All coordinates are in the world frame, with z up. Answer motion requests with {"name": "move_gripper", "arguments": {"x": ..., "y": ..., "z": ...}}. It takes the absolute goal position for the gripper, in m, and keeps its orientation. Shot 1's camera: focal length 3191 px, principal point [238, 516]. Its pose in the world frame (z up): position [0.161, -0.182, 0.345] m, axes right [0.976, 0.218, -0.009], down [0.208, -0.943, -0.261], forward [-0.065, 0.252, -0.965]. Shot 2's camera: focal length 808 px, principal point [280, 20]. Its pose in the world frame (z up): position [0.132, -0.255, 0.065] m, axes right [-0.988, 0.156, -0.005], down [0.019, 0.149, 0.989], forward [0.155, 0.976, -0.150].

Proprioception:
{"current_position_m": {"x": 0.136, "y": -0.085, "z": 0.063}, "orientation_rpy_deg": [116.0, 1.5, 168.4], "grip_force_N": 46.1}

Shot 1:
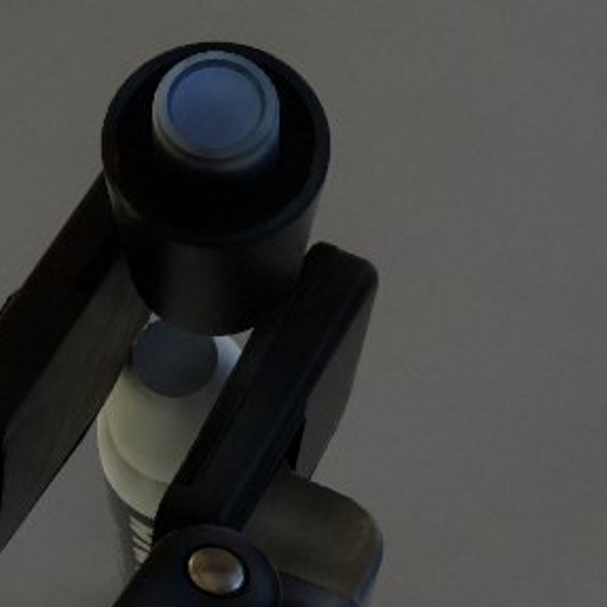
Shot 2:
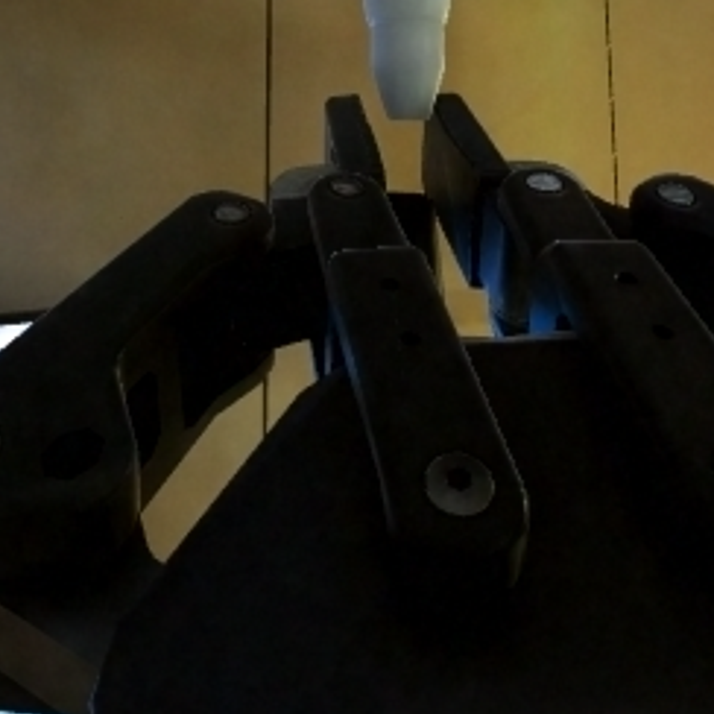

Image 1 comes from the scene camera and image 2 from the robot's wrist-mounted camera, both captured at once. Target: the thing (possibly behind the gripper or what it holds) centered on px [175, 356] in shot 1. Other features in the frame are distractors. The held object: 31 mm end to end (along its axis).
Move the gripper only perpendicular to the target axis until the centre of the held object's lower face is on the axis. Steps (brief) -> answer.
Now at {"x": 0.136, "y": -0.085, "z": 0.063}
Move by {"x": -0.003, "y": -0.005, "z": 0.000}
x: 0.136 - 0.003 = 0.133
y: -0.085 - 0.005 = -0.090
z: 0.063 + 0.000 = 0.063
Final answer: {"name": "move_gripper", "arguments": {"x": 0.133, "y": -0.090, "z": 0.063}}
